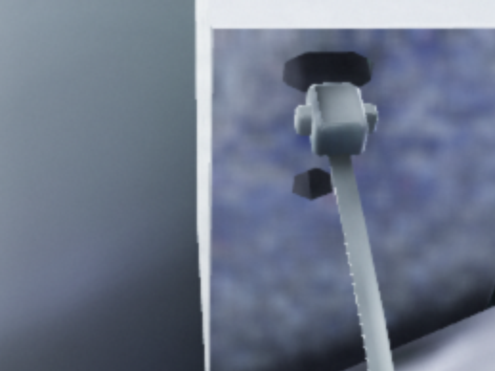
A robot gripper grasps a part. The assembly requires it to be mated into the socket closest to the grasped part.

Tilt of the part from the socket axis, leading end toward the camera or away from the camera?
away
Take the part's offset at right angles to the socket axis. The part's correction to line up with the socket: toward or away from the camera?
Away
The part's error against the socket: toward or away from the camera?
Toward
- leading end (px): [331, 95]
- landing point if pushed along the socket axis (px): [327, 65]
